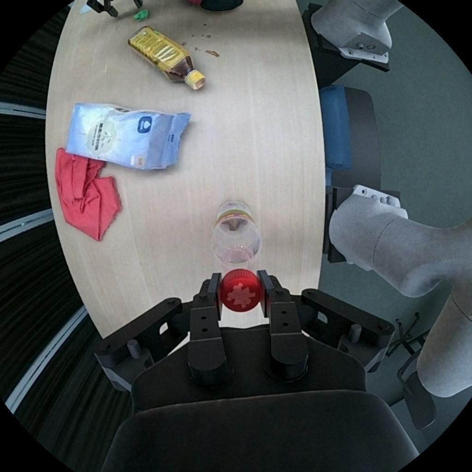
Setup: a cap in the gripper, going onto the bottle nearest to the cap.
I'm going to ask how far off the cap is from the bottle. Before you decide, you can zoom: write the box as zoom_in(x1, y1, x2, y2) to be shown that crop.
zoom_in(190, 230, 290, 330)
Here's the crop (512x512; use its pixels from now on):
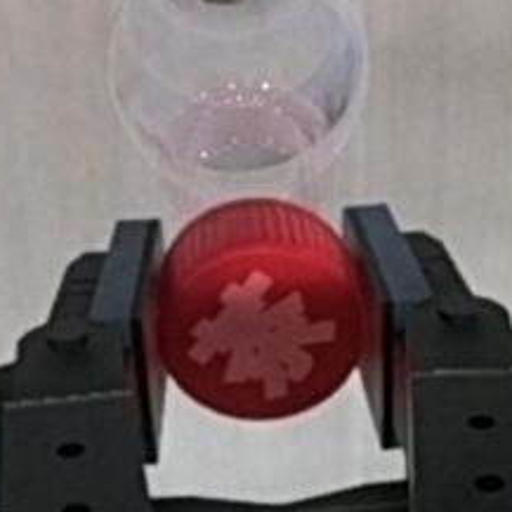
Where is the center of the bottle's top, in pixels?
[250, 202]
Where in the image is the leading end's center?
[256, 287]
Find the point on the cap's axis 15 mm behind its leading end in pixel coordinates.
[261, 335]
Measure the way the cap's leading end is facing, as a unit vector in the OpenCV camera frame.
[-0.02, -0.20, 0.98]
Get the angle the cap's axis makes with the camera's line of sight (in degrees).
26°
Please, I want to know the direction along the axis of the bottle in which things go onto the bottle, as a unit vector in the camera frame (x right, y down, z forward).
[-0.02, -0.32, 0.95]
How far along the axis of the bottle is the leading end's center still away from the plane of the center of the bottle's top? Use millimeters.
26.9 mm
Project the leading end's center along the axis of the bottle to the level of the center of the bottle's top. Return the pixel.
[250, 202]
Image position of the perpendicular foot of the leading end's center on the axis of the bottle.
[257, 286]
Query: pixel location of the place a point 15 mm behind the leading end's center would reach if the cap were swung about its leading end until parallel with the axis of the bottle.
[261, 346]
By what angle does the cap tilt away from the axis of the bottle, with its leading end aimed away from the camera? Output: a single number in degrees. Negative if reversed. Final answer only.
7
